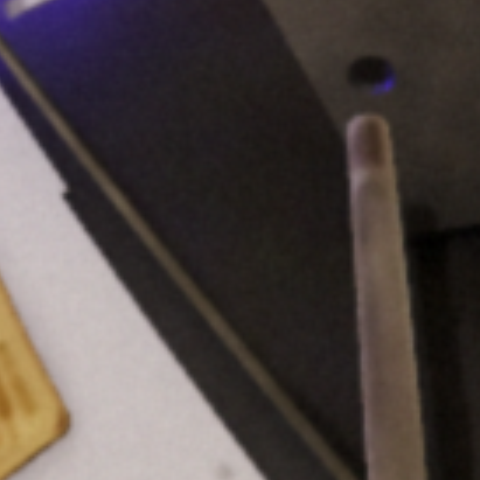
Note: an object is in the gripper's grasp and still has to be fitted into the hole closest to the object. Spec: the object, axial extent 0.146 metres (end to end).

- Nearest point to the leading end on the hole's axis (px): (371, 129)
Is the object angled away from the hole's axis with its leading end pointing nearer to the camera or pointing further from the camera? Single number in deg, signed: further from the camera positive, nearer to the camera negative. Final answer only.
0
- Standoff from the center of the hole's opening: 16.8 mm
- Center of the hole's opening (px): (371, 75)
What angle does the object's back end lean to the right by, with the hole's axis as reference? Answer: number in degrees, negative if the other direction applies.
4
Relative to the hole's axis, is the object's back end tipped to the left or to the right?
Right
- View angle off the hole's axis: 39°
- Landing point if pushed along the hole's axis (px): (367, 75)
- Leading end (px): (367, 129)
